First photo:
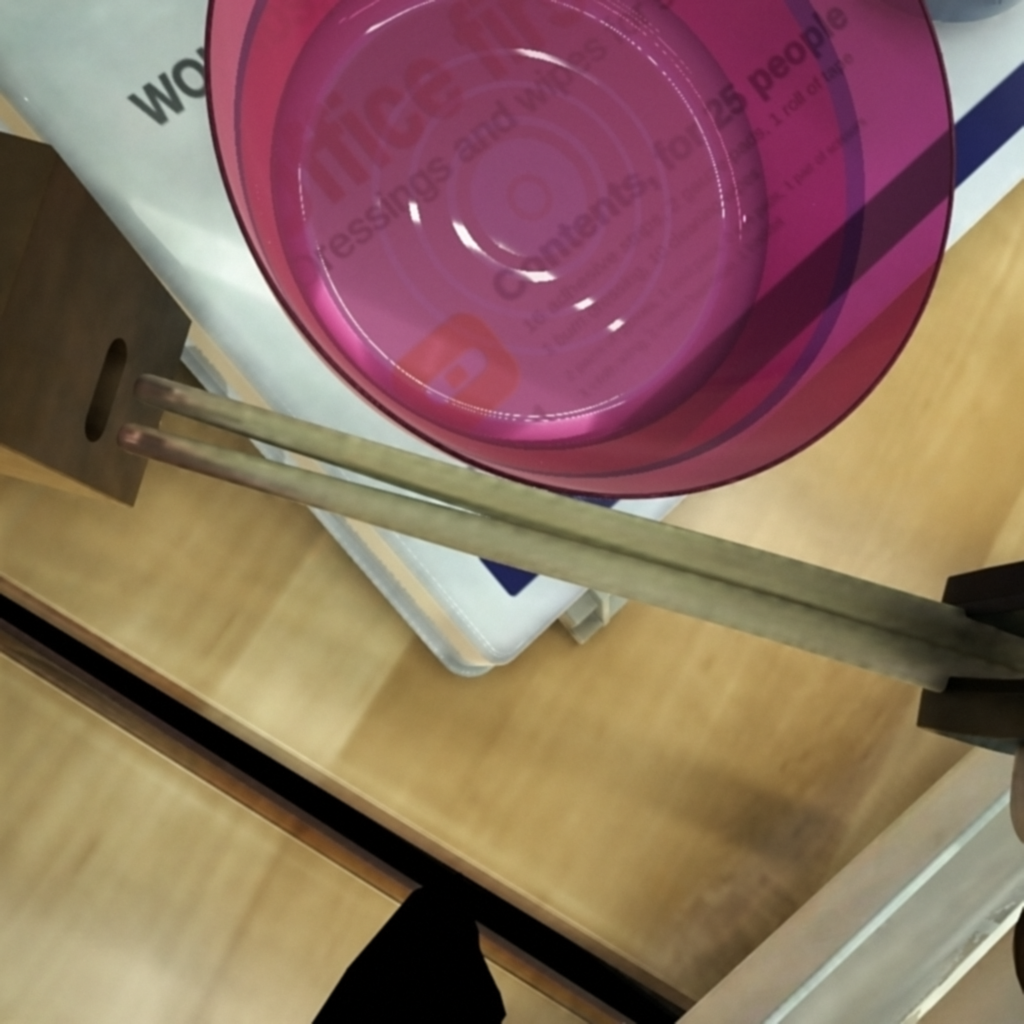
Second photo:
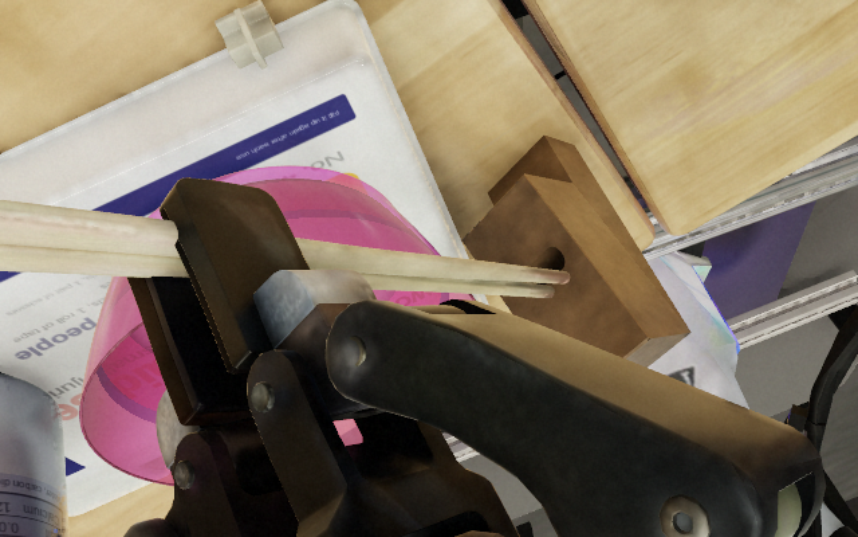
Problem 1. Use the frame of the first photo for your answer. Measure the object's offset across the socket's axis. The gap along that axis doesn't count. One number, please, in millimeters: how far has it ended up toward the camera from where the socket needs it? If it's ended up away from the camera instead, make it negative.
+9.9 mm
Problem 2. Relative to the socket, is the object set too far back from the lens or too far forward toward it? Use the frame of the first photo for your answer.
Too far forward toward the lens, 9.9 mm.
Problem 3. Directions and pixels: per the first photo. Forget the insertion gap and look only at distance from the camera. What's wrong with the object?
Too close to the camera.
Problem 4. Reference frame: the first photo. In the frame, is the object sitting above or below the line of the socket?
Below
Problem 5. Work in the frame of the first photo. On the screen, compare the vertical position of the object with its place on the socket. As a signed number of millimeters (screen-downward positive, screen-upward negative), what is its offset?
+1.8 mm
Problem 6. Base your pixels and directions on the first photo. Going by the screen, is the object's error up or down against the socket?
The error is down on the screen.
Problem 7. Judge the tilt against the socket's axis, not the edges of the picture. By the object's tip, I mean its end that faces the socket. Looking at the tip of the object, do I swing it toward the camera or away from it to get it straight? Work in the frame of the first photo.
Away
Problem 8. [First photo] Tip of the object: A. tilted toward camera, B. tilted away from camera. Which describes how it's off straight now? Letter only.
A
